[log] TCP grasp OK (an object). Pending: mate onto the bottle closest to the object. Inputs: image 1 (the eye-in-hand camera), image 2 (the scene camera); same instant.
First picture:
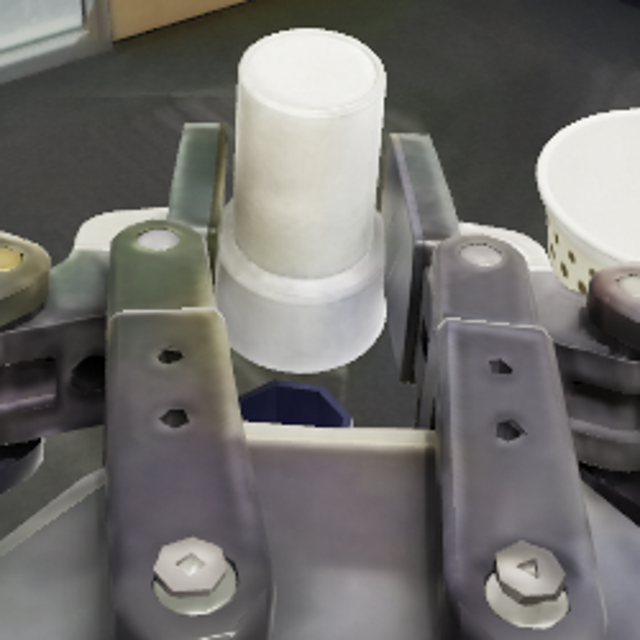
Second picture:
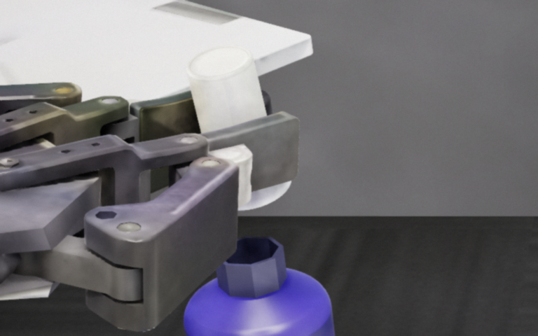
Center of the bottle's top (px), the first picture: [284, 427]
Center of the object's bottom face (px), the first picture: [297, 302]
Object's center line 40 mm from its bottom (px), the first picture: [311, 106]
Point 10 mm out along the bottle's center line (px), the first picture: [282, 380]
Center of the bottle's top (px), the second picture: [248, 250]
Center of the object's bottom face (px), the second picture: [248, 186]
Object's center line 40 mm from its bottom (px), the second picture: [224, 80]
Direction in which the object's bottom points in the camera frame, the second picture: [0.19, 0.83, 0.52]
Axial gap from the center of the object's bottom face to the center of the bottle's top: 0.0240 m
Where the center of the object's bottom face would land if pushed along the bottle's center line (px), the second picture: [257, 251]
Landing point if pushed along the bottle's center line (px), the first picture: [301, 419]

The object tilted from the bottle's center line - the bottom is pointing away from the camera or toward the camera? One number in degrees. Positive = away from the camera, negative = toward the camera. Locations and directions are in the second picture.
8

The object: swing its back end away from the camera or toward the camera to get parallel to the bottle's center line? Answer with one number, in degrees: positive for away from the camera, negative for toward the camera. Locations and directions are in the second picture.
8

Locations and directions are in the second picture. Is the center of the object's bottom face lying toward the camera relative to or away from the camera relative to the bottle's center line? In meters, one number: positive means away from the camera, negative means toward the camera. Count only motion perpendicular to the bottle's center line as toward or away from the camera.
-0.0013

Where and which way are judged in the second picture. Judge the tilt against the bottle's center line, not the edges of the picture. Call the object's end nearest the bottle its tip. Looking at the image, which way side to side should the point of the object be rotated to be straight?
Left

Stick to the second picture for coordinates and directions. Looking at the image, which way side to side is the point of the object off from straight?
Right

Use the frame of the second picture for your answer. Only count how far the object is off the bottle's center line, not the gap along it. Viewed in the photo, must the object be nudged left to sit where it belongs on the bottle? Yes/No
Yes
